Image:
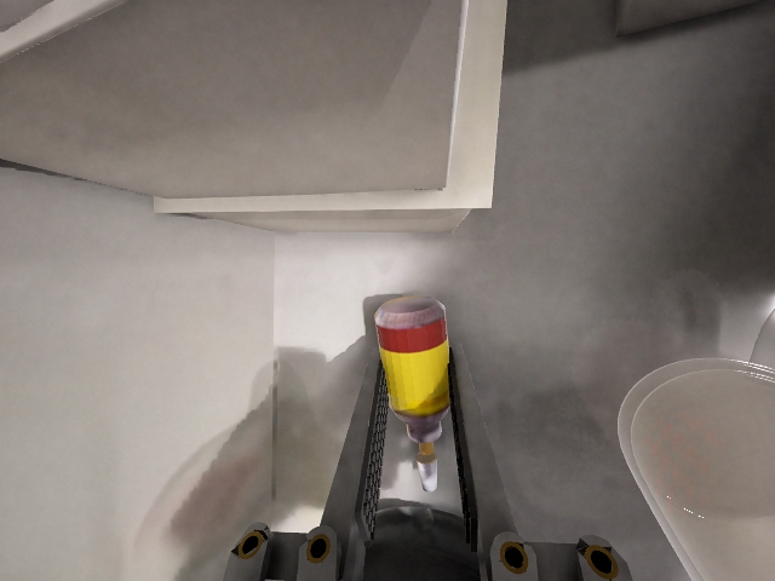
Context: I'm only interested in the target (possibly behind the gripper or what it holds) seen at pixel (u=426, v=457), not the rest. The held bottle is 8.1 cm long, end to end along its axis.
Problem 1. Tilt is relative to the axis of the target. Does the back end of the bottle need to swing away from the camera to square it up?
Yes

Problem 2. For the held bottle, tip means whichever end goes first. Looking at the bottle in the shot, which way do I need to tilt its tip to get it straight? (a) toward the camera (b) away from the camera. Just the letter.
a

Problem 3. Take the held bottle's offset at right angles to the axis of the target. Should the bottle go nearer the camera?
Yes

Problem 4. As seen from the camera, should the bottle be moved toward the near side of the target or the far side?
near

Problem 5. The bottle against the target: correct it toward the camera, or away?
toward the camera
